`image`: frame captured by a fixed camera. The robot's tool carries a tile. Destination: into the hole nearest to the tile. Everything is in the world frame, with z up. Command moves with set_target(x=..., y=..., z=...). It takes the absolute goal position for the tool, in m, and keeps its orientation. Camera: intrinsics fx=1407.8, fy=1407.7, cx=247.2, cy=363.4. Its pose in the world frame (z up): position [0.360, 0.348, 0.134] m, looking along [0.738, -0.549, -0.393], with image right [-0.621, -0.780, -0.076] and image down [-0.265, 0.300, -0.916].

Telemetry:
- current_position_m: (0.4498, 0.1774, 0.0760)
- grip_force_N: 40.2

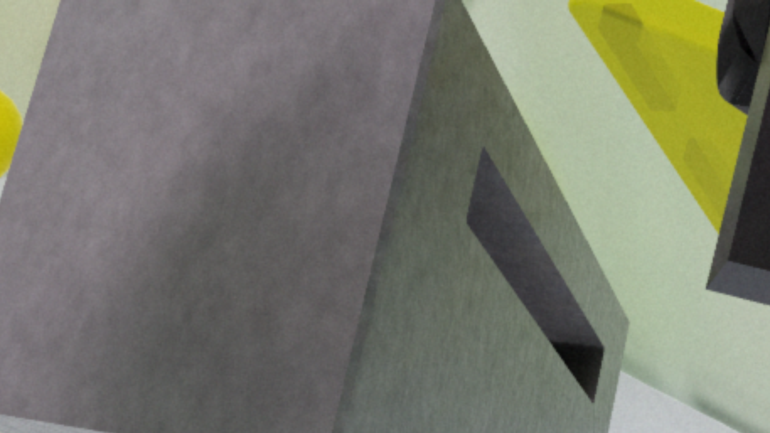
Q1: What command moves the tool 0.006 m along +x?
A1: set_target(x=0.4558, y=0.1774, z=0.0760)
